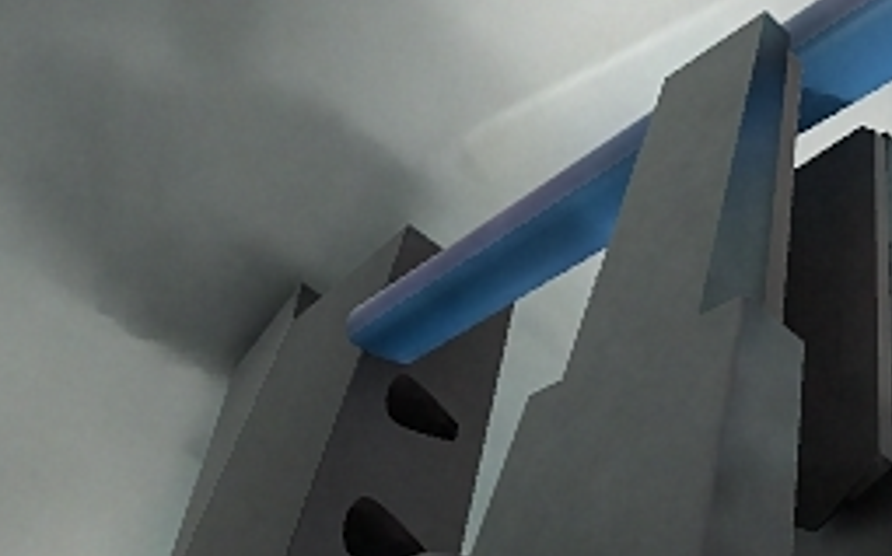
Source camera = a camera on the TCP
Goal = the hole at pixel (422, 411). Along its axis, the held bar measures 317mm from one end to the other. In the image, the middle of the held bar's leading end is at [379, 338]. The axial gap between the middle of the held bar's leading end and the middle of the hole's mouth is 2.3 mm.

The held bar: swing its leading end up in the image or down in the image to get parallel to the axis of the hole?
down
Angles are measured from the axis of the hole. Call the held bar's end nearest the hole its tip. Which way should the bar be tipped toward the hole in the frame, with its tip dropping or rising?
dropping
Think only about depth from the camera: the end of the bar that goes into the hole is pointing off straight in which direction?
Away from the camera
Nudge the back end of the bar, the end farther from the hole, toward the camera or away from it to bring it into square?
Away from it
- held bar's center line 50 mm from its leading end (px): [577, 214]
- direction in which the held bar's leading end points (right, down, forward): [-0.69, 0.49, 0.54]
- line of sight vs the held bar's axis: 39 degrees
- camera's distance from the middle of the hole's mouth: 17.9 cm
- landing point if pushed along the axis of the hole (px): [371, 344]
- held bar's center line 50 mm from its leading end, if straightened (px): [581, 182]
